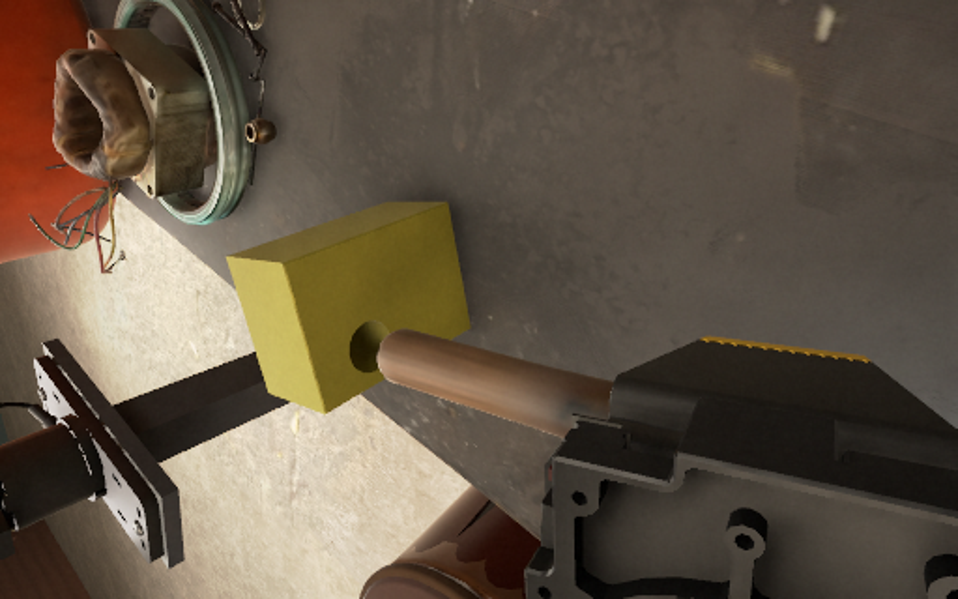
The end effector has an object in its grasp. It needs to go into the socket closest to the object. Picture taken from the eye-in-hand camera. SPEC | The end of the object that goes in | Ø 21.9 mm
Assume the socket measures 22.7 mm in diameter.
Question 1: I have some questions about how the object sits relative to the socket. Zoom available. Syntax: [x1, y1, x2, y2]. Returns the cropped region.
[280, 180, 550, 450]
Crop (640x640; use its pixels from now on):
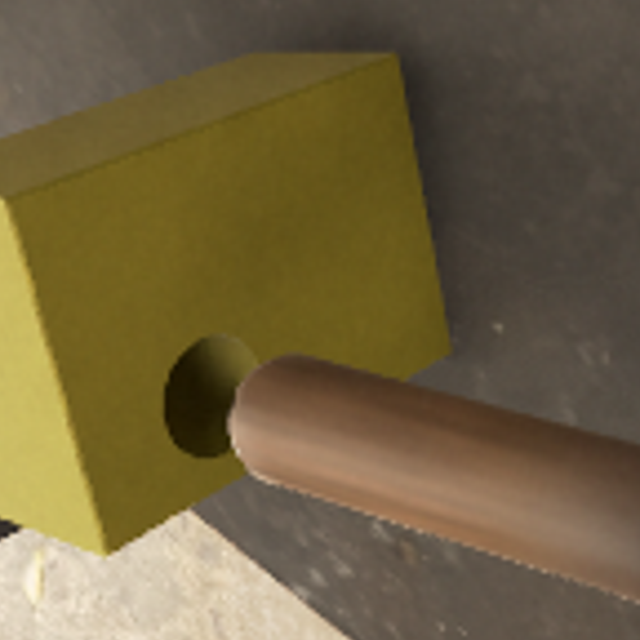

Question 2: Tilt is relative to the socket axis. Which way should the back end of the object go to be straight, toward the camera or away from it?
Toward the camera, by 5°.

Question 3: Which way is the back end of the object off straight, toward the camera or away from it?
Away from the camera, by 5°.

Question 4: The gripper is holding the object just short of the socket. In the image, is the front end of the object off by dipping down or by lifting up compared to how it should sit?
up

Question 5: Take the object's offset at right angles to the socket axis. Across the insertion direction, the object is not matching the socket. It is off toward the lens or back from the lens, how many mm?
Toward the lens, 5 mm.

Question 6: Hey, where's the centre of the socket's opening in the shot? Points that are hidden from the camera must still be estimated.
[214, 396]

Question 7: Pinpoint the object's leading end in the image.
[264, 411]

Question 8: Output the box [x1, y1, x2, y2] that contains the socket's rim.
[163, 334, 262, 459]

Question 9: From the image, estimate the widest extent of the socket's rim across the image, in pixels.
127 px

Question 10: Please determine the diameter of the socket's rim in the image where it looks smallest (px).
97 px

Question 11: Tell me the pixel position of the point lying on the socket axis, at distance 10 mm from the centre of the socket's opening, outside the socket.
[250, 405]

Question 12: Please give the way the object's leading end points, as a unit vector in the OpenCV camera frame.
[-0.79, -0.16, 0.60]

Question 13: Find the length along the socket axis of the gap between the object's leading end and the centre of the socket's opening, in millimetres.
20 mm

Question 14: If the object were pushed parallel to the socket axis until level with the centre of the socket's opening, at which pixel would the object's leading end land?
[190, 393]
